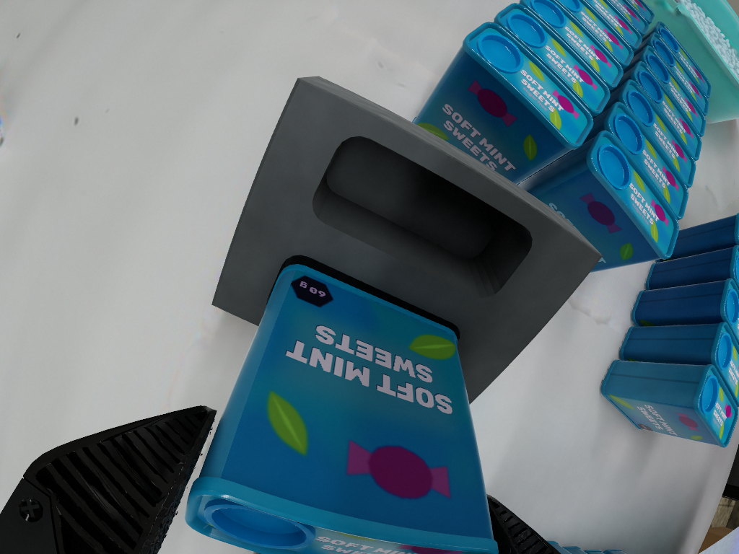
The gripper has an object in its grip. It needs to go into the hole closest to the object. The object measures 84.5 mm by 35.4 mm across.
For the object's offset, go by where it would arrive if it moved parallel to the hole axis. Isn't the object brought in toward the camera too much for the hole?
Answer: No
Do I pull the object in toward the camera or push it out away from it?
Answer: Pull it in toward the camera, 1.9 mm.
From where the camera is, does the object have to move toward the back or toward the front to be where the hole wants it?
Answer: front
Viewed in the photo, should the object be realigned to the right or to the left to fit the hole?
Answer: Right
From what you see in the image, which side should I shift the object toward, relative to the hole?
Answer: The right
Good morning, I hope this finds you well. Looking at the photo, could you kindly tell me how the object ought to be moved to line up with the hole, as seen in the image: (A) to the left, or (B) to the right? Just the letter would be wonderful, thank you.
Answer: B
